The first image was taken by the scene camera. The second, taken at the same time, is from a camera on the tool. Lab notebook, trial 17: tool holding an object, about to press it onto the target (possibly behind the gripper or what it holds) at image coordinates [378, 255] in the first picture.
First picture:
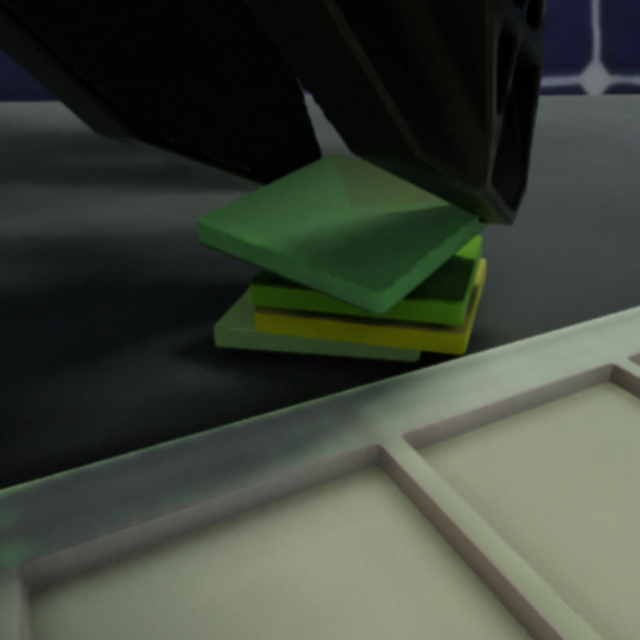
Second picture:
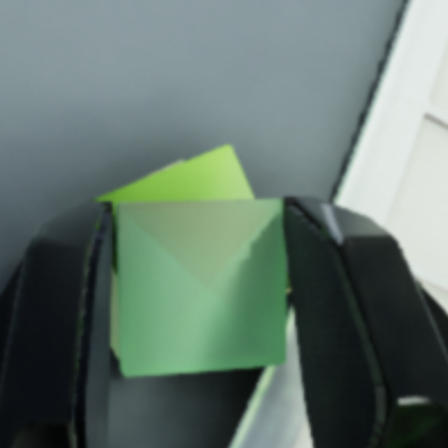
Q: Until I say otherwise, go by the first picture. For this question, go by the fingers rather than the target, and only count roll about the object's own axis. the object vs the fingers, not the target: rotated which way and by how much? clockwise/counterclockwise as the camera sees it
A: counterclockwise, 2°

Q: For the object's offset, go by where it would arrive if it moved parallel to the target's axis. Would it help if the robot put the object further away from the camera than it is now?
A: Yes

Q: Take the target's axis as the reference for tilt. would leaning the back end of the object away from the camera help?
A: yes

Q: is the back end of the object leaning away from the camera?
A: no

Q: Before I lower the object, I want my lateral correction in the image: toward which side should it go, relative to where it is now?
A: The right.

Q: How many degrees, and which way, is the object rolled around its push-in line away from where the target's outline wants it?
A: 21° clockwise.
